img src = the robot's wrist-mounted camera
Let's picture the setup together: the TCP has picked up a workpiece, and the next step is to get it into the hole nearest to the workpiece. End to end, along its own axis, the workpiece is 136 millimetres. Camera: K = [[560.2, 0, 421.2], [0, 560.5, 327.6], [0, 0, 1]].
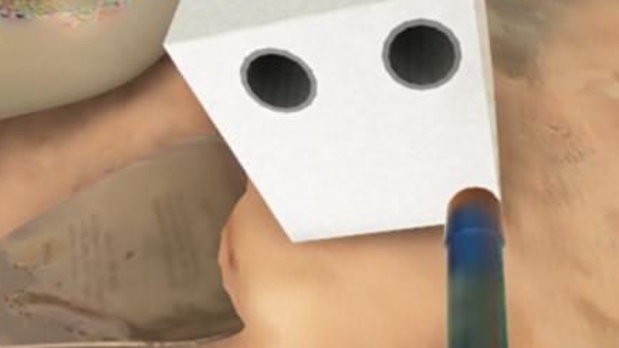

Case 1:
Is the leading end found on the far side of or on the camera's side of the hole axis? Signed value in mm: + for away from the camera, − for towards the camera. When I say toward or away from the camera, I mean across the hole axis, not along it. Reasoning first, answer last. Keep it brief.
Leading end at (473, 199), hole at (421, 56)
Gap along the axis ≈ 31.4 mm
Pushed straight in, it lands at (469, 66)
Its miss has a component of 10.8 px away from the camera
Scale that way ≈ 5.09 px/mm
Offset = 10.8 / 5.09 = 2.1 mm
Answer: 2.1
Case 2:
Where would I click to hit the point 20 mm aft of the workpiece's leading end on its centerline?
(477, 313)
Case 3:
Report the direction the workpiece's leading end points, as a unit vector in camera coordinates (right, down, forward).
[0.02, -0.87, 0.49]
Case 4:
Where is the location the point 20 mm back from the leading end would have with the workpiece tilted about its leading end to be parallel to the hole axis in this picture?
(477, 313)
